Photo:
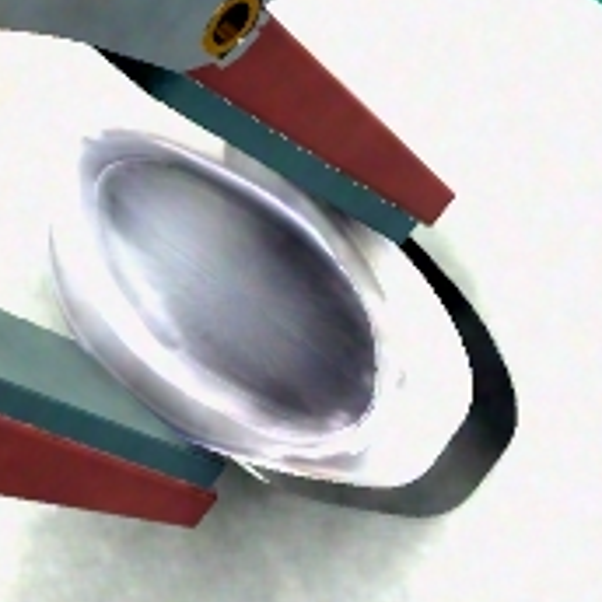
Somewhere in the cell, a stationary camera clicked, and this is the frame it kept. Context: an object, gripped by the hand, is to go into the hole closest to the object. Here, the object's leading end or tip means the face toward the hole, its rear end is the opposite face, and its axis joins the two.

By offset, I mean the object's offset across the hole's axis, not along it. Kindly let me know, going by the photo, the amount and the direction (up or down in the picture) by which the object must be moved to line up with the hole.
Down, 1 mm
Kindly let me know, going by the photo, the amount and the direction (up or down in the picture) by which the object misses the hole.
Up, 1 mm
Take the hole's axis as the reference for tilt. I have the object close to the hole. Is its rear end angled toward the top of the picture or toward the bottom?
Bottom
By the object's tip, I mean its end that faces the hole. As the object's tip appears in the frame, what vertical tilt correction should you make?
Tip tilted down
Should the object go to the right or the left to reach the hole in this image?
The right
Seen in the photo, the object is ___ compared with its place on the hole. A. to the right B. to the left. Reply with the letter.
B
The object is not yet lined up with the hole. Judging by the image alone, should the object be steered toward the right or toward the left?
Toward the right
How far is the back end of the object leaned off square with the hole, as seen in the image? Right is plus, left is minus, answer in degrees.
-5°
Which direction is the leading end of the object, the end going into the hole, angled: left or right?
right
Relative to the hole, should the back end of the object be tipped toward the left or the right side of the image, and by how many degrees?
Toward the right side, 5 degrees
